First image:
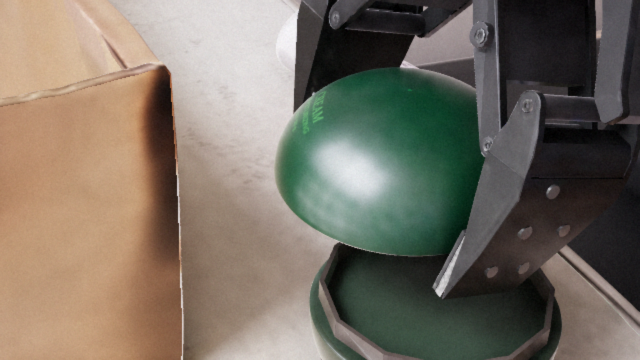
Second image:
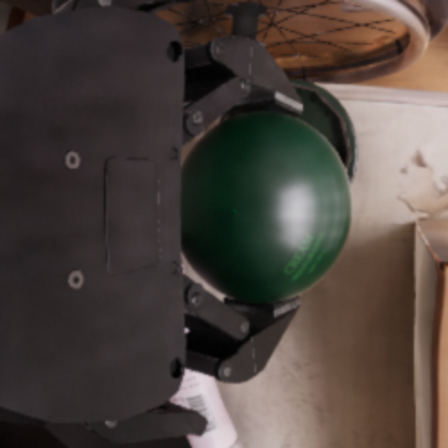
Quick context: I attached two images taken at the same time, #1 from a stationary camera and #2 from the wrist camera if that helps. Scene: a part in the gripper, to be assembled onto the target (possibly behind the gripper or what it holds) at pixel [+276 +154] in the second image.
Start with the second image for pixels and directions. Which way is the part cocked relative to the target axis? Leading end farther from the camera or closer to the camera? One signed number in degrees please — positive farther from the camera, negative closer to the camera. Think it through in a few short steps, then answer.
Leading end at [260, 207]
20 mm back along its center line: [244, 209]
If it were straight, that would be at [242, 212]
The difference has a component of 1.9 px closer to the camera
At about 2.55 px/mm, that's 1.9 / 2.55 = 0.7 mm
Its rear end leans asin(0.7 / 20) = 2° that way, so its leading end points farther from the camera
Answer: +2
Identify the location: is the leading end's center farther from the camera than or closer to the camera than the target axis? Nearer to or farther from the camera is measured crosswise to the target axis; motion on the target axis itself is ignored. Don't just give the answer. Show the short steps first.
The second image: leading end at [260, 207], target at [276, 154]
The first image: leading end at [401, 173], target at [437, 284]
Let g be the gap along the axis, d the offset away from the second image's camera, and s the offset downward in the second image
s ≈ 22.4 mm
In the second image it looks 2.5 mm out along the axis: 0.29 g + 0.94 d - 0.2 s = 2.5
In the first image it looks 30.9 mm out along the axis: 0.78 g + 0.41 d + 0.48 s = 30.9
Solving: g = 26.2 mm, d = -0.6 mm
Answer: closer
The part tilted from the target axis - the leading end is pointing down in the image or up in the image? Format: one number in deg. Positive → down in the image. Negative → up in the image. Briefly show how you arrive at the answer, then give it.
Leading end at [260, 207]
20 mm back along its center line: [244, 209]
If it were straight, that would be at [242, 212]
The difference has a component of 2.7 px up in the image
At about 2.88 px/mm, that's 2.7 / 2.88 = 0.9 mm
Its rear end leans asin(0.9 / 20) = 3° that way, so its leading end points down in the image
Answer: +3
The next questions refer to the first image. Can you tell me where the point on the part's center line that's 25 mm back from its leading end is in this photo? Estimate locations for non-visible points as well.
[408, 103]
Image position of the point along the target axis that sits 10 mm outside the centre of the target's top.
[441, 258]
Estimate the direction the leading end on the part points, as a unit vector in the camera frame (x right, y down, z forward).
[-0.04, 0.80, 0.61]
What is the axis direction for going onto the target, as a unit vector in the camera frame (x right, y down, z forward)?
[-0.04, 0.83, 0.56]
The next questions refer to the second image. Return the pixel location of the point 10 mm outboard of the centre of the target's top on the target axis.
[270, 153]
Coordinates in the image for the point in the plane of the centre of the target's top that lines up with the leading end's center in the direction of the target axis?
[277, 203]
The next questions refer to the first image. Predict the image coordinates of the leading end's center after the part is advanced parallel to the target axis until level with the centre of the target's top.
[393, 244]
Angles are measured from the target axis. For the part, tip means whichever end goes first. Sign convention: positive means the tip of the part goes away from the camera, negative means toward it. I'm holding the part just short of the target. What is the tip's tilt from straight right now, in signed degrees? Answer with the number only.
3
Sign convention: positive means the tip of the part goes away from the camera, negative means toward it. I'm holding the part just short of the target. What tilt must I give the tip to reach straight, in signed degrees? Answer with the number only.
-3
